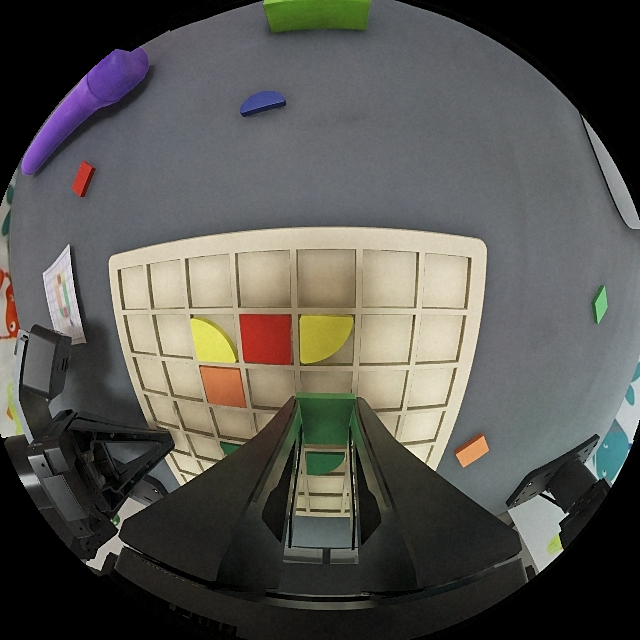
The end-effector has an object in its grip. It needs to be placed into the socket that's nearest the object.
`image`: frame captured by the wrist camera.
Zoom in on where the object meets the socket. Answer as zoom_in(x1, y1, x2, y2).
zoom_in(270, 340, 390, 460)
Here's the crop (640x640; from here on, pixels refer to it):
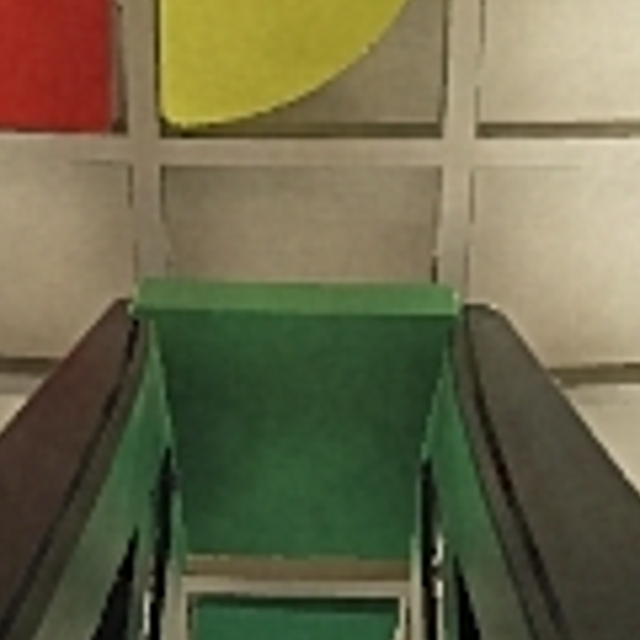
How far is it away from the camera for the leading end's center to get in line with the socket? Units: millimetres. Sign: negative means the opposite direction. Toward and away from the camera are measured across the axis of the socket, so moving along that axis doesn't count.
2.4
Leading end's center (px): [293, 410]
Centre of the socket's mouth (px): [300, 284]
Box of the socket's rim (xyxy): [161, 165, 441, 388]
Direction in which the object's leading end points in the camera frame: [0.04, -0.20, 0.98]
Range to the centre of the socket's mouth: 12.6 cm
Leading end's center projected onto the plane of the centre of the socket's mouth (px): [300, 264]
